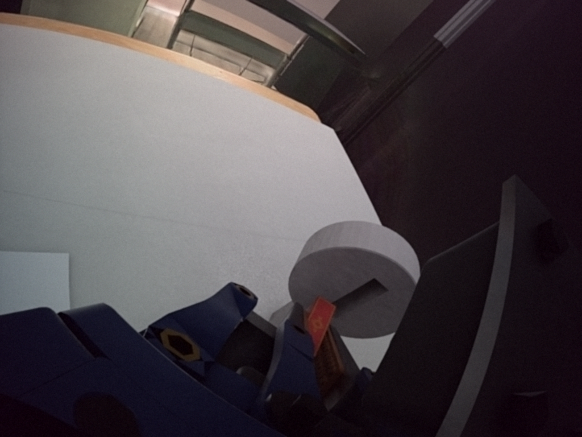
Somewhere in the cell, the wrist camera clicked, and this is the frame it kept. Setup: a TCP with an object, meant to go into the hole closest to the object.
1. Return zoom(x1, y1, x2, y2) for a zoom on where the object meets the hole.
zoom(180, 150, 420, 390)
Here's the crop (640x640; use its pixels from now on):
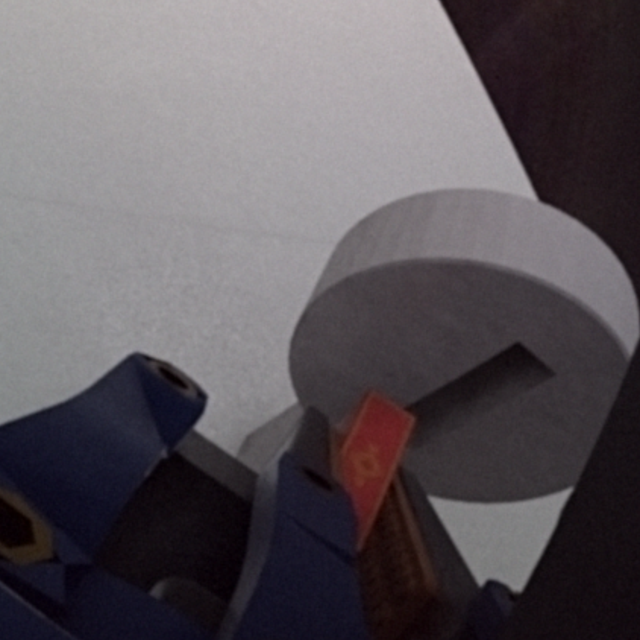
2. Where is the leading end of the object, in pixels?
(340, 457)
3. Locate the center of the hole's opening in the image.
(458, 403)
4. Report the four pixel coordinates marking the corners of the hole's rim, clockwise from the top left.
(371, 425), (518, 340), (557, 374), (408, 453)
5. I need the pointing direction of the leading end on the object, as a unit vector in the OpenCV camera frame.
[0.38, -0.43, 0.82]
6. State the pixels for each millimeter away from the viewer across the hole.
3.1
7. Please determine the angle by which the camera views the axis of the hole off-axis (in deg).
49
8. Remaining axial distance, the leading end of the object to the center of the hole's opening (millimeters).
17 mm
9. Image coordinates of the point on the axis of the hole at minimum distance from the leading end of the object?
(442, 466)
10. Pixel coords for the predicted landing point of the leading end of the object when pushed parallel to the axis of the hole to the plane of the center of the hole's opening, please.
(363, 397)
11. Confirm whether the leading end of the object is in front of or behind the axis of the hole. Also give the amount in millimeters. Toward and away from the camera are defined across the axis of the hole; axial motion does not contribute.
7 mm behind
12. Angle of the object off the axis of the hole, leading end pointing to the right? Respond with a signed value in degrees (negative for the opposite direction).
4
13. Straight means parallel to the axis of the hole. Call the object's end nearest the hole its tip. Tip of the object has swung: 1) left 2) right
2
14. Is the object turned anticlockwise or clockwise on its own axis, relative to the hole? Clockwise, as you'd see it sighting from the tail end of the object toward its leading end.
Anticlockwise
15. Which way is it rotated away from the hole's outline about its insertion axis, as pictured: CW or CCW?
CCW
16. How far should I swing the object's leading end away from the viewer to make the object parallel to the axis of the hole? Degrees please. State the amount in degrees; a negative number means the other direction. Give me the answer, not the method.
-5
